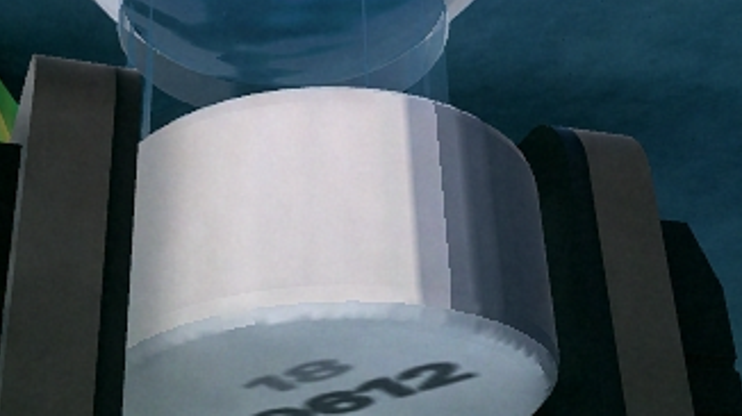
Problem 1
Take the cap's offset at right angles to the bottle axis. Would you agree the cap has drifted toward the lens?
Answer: Yes

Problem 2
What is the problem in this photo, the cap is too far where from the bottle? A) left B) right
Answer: B
